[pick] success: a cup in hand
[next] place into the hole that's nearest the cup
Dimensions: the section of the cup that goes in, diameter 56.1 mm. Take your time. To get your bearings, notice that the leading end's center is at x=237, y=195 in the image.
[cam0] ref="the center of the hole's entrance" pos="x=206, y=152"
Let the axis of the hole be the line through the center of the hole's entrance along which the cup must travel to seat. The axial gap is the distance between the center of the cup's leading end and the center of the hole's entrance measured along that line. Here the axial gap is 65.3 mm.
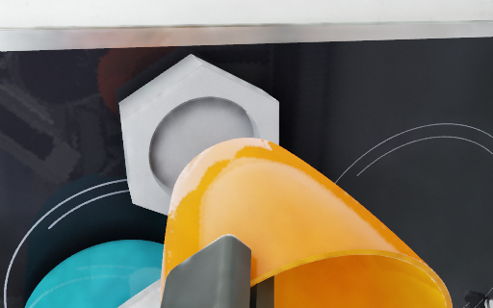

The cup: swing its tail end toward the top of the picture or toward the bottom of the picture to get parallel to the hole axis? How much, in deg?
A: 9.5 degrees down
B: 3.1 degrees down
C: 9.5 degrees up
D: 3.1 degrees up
C

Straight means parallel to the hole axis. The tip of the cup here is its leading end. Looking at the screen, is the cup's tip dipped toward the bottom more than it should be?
No

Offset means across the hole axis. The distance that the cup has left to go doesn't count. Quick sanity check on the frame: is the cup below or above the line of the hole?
Above

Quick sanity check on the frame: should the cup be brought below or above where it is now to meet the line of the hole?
Below
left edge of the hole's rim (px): x=148, y=159
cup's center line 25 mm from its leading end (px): x=256, y=237
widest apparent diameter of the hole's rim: 115 px
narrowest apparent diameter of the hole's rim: 105 px
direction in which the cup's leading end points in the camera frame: [-0.27, -0.50, 0.83]
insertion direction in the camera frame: [-0.30, -0.35, 0.89]
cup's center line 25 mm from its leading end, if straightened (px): x=258, y=226
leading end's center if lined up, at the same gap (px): x=245, y=211
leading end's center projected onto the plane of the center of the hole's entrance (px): x=200, y=140
